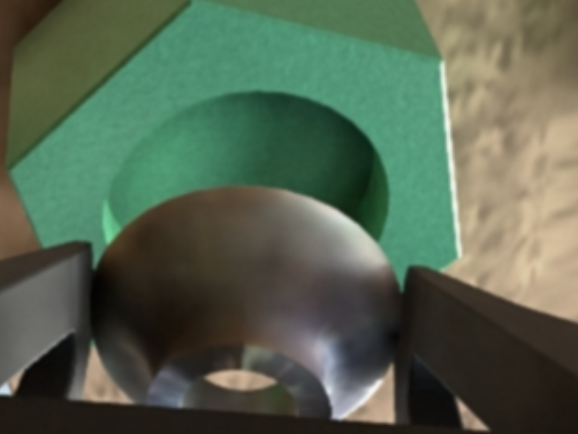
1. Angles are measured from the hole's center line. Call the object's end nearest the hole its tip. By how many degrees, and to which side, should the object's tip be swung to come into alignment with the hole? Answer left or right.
9 degrees, left
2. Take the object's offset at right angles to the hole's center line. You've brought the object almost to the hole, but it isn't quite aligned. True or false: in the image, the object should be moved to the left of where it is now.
False
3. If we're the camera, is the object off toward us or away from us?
toward us
